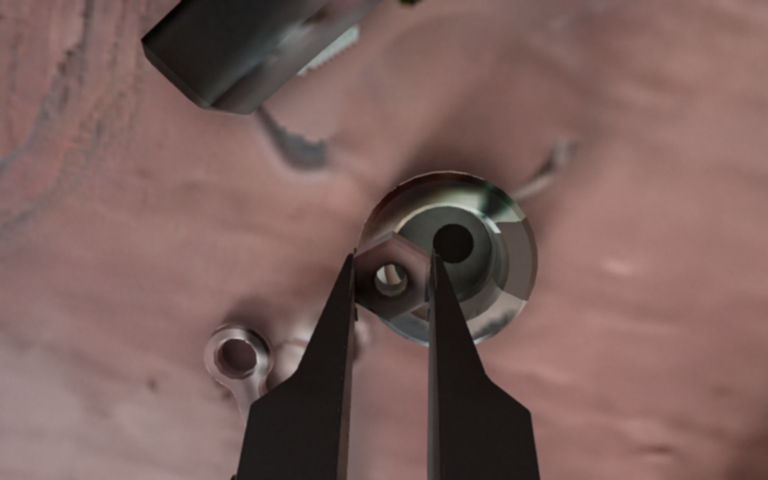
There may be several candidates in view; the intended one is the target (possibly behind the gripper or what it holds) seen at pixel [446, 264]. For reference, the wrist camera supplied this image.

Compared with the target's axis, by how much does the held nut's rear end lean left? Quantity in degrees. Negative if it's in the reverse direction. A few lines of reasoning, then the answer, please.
Leading end at [391, 269]
10 mm back along its center line: [391, 281]
If it were straight, that would be at [386, 282]
The difference has a component of 4.5 px right
At about 5.53 px/mm, that's 4.5 / 5.53 = 0.8 mm
Its rear end leans asin(0.8 / 10) = 5° that way, so its leading end points left
Answer: -5
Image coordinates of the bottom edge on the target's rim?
[444, 323]
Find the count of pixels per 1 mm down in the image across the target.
4.7
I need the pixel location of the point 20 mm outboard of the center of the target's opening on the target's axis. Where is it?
[448, 289]
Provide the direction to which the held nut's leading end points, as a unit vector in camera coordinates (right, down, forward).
[0.02, -0.16, 0.99]
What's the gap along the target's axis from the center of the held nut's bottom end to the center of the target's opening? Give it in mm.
Can't tell exactly from nearly end-on: roughly 0 to 8 mm. A side view would help.
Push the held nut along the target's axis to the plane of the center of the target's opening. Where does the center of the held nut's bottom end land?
[393, 263]
